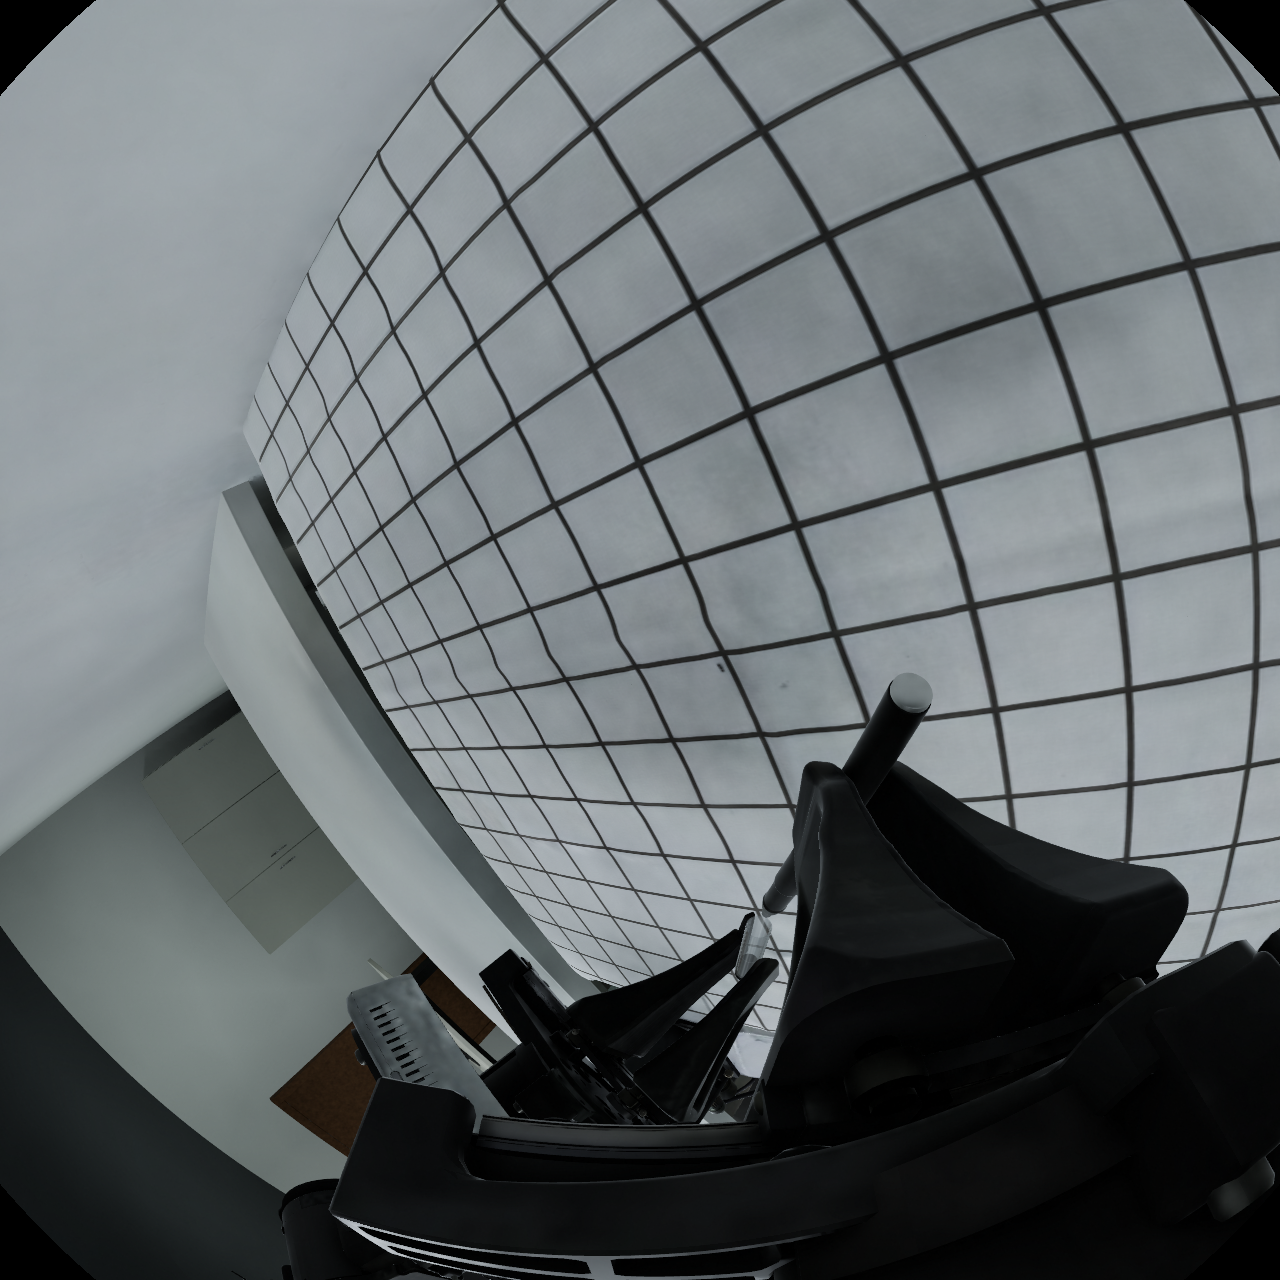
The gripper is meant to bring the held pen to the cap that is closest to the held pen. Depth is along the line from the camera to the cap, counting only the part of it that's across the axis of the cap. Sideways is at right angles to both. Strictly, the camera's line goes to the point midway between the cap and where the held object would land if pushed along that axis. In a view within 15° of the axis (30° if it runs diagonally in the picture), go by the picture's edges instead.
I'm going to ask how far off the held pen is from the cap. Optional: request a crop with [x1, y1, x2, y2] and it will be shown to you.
[720, 810, 850, 940]
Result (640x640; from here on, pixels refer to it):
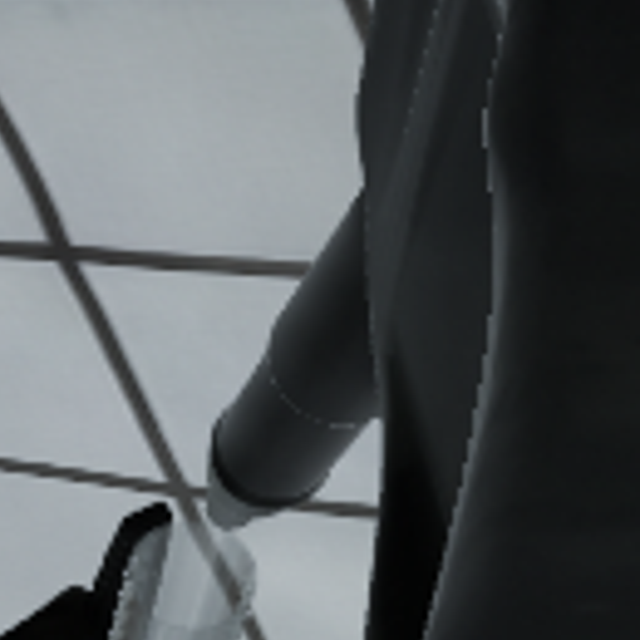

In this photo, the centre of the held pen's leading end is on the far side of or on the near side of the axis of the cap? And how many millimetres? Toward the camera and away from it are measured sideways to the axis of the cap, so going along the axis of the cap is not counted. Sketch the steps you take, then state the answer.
Leading end at x=228, y=508, cap at x=192, y=575
Gap along the axis ≈ 6.8 mm
Pushed straight in, it lands at x=215, y=551
Its miss has a component of 28.0 px to the far side
Scale that way ≈ 11.46 px/mm
Offset = 28.0 / 11.46 = 2.4 mm
So: Far side, 2.4 mm

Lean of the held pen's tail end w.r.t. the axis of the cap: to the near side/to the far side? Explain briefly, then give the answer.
If it were straight, the held pen would be seen about 31° from end-on
It's seen about 18° from end-on
Its tail end leans 31 - 18 = 13° to the near side, so its leading end points to the far side
So: Near side

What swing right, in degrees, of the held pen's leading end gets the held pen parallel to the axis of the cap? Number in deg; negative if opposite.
6

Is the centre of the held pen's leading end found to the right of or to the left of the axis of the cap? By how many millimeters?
Right, 1.1 mm

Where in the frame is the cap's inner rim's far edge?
x=207, y=525

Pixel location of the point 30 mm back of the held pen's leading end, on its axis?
x=317, y=388

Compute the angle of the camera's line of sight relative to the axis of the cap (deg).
29°

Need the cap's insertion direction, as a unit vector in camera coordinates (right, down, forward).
[0.02, 0.83, 0.55]

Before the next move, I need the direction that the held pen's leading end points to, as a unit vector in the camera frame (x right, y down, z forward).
[0.00, 0.66, 0.75]
